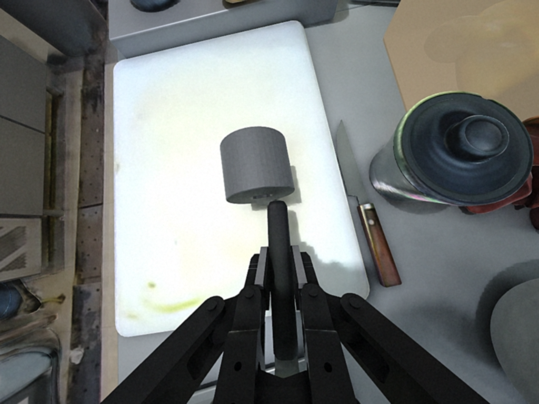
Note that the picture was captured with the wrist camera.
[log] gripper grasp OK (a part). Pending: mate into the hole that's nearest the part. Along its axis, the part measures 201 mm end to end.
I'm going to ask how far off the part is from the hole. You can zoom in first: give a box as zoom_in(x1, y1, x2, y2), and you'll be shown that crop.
zoom_in(220, 180, 340, 300)
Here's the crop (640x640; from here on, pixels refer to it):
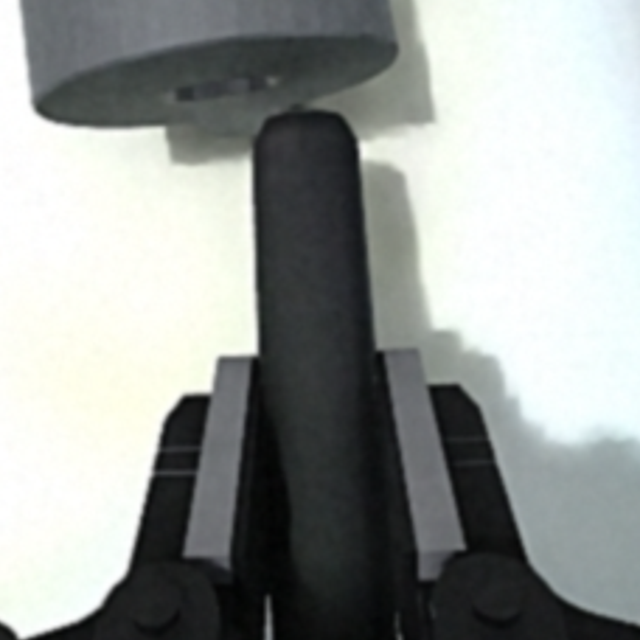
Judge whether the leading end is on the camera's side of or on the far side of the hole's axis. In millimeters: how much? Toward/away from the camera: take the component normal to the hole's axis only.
Hard to tell from this view: somewhere between 7 mm to the camera's side and 3 mm to the far side. A closer look or another angle would help.
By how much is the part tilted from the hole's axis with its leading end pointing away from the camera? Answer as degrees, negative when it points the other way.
15
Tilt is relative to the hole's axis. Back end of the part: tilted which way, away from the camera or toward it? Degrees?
Toward the camera, 15°
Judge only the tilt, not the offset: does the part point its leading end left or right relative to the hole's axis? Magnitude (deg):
right, 6°
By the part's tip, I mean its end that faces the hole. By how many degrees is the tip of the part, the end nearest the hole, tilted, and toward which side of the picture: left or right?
6° to the right
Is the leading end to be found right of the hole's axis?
yes
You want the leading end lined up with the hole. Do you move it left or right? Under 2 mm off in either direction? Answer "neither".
left
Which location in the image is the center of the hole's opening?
(219, 89)
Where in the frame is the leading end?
(302, 117)
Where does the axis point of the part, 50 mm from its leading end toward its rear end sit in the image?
(323, 447)
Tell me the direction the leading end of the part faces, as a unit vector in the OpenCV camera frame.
[-0.04, -0.91, 0.40]
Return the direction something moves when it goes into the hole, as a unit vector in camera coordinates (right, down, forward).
[-0.16, -0.97, 0.16]
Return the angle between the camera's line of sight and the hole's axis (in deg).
78°
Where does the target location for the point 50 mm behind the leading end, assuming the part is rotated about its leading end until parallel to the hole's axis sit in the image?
(357, 435)
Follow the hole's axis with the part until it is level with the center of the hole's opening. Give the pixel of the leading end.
(295, 73)
